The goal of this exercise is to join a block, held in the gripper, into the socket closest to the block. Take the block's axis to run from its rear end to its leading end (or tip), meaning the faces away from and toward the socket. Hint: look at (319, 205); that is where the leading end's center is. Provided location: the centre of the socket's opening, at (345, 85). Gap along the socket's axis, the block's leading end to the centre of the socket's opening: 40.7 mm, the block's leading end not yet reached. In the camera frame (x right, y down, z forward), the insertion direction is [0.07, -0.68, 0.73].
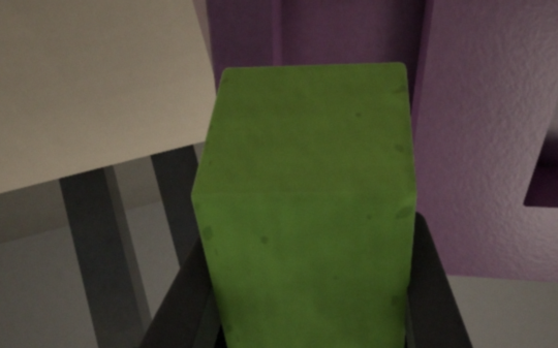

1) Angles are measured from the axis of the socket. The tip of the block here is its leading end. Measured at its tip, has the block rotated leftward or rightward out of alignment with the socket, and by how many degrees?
Leftward, 2°

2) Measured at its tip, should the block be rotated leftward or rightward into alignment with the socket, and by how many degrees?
Rightward, 2°

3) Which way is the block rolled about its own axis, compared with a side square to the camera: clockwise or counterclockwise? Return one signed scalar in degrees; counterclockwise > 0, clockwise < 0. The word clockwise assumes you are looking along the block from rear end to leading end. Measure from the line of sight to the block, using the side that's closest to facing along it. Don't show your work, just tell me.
5

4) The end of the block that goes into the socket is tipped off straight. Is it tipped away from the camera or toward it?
toward

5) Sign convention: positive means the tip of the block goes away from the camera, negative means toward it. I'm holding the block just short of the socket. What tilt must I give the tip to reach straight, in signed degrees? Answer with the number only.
3

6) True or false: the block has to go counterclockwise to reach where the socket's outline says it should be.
False.

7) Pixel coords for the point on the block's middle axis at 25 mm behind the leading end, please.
(312, 321)

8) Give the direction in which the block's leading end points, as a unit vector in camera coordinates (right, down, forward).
[0.04, -0.72, 0.70]

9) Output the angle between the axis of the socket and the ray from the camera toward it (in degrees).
32°

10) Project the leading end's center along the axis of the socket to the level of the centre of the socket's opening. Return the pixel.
(333, 83)
